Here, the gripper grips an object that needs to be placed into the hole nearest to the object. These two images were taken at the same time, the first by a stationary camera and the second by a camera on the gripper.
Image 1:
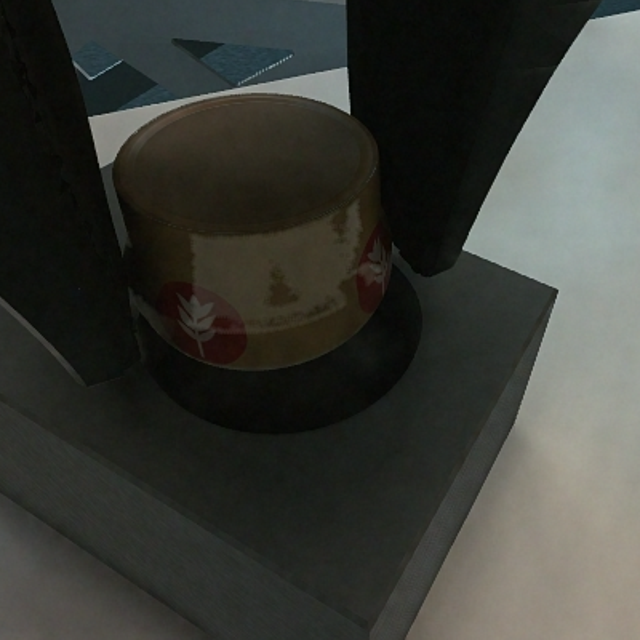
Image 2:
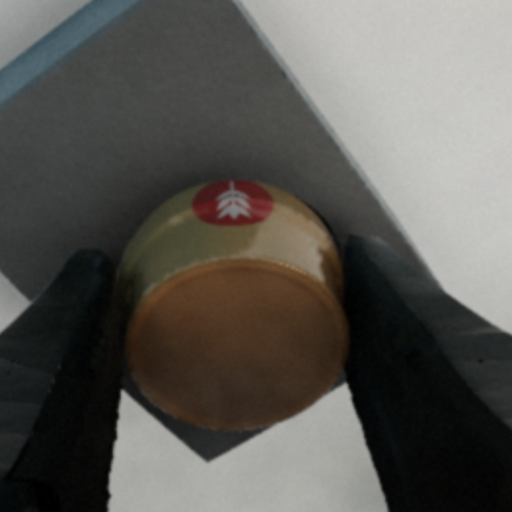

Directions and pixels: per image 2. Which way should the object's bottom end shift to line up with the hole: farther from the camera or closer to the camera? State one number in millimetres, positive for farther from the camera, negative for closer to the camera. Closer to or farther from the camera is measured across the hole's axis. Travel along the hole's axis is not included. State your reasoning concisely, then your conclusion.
Image 2: leading end at (230, 274), hole at (233, 288)
Image 1: leading end at (268, 275), hole at (285, 314)
Let g be the gap along the axis, d the offset away from image 2's camera, and s the offset to the right in image 2
s ≈ 0.0 mm
In image 2 it looks -2.5 mm out along the axis: 0.56 g + 0.83 d = -2.5
In image 1 it looks 5.8 mm out along the axis: 0.69 g - 0.65 d + 0.3 s = 5.8
Solving: g = 3.4 mm, d = -5.3 mm
Answer: 5.3

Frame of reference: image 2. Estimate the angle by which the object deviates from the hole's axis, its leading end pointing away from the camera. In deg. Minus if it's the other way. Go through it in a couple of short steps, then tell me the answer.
If it were straight, the object would be seen about 33° from end-on
It's seen about 32° from end-on
Its rear end leans 33 - 32 = 1° closer to the camera, so its leading end points farther from the camera
Answer: 1

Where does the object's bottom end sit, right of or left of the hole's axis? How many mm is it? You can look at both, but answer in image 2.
0.0 mm

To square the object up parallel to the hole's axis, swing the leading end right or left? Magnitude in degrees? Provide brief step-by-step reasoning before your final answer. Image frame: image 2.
Leading end at (230, 274)
20 mm back along its center line: (237, 346)
If it were straight, that would be at (245, 346)
The difference has a component of 7.2 px left
At about 6.99 px/mm, that's 7.2 / 6.99 = 1.0 mm
Its rear end leans asin(1.0 / 20) = 3° that way, so its leading end points right
Answer: Left, 3 deg

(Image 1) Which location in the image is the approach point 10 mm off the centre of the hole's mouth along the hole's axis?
(283, 263)

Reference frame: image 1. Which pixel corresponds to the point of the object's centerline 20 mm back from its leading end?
(252, 161)

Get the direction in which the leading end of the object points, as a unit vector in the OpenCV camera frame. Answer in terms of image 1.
[-0.07, 0.75, 0.66]

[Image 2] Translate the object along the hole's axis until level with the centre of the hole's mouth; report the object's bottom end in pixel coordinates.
(228, 263)

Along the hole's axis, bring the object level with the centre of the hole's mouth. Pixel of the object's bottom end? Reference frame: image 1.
(269, 292)

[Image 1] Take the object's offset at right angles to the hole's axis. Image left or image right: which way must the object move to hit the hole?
Image right
